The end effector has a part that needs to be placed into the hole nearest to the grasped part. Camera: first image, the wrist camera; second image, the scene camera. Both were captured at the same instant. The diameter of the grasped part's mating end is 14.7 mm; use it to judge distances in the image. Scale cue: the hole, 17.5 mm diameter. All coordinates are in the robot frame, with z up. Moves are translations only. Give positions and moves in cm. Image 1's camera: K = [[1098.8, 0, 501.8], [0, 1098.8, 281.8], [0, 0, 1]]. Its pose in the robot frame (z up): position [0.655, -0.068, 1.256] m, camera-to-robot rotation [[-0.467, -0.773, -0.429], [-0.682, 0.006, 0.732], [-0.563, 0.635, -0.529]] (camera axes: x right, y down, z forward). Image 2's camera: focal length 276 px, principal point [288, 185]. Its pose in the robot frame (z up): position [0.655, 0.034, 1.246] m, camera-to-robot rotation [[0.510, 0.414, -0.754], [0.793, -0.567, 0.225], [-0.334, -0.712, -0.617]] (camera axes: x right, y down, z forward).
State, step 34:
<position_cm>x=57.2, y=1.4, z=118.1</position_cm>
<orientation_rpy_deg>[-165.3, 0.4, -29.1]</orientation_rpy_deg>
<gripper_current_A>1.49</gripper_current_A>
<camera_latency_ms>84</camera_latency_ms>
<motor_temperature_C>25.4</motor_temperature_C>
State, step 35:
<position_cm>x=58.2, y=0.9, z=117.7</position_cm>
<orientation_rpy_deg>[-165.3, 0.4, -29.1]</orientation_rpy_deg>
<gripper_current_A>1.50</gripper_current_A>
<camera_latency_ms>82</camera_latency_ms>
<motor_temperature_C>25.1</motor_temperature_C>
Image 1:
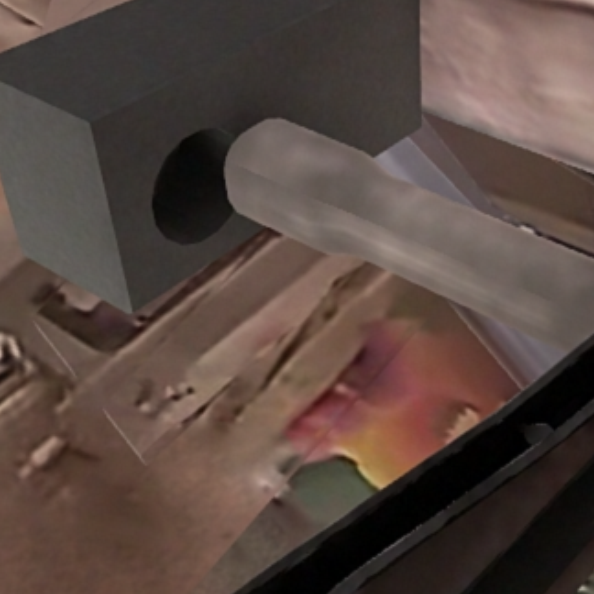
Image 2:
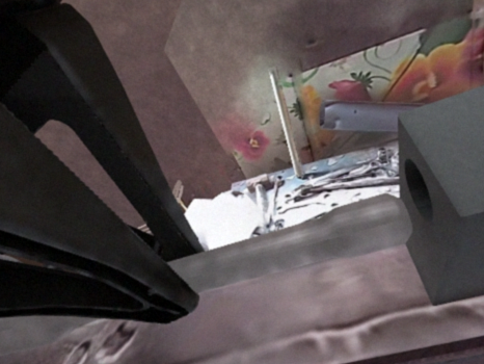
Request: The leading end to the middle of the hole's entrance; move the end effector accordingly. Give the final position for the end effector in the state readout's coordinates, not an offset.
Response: x=58.2, y=1.4, z=118.3

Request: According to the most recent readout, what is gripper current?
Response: 1.50 A
